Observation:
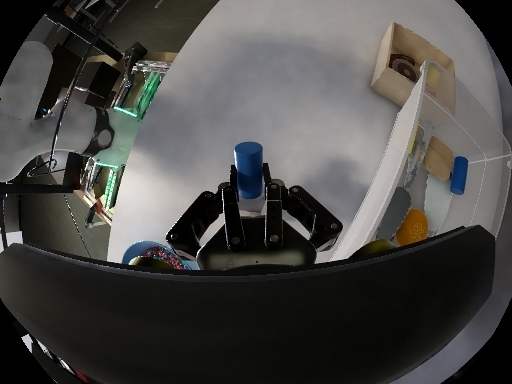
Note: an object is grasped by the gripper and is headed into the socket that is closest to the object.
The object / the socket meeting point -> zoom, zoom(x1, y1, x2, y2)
zoom(190, 120, 290, 220)
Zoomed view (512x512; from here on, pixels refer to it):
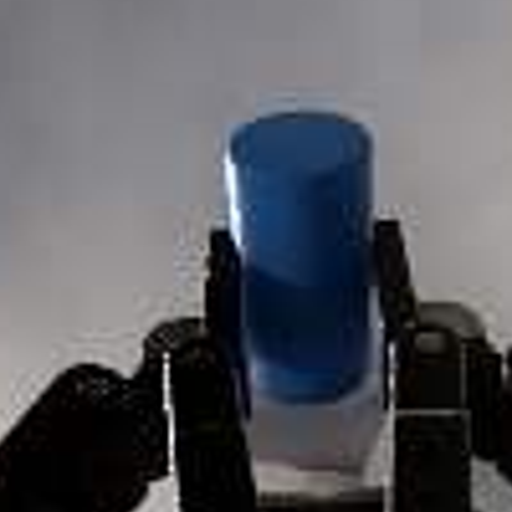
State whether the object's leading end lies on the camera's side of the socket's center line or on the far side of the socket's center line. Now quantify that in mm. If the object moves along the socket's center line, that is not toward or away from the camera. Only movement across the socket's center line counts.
Can't tell exactly from this view: probably between 8.0 mm to the camera's side and 3.0 mm to the far side. A closer look or another angle would help.
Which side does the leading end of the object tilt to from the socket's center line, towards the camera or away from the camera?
away
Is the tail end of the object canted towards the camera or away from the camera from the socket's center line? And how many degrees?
13 degrees towards
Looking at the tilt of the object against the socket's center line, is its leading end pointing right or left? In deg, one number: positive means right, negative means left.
-1
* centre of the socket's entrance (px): [312, 378]
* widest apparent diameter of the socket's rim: 125 px
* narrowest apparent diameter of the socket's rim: 60 px
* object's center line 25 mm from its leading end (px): [306, 276]
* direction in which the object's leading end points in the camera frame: [0.02, 0.76, 0.65]
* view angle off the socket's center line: 61 degrees
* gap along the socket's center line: 5.7 mm
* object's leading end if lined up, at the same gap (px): [310, 356]
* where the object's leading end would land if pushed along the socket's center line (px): [312, 387]
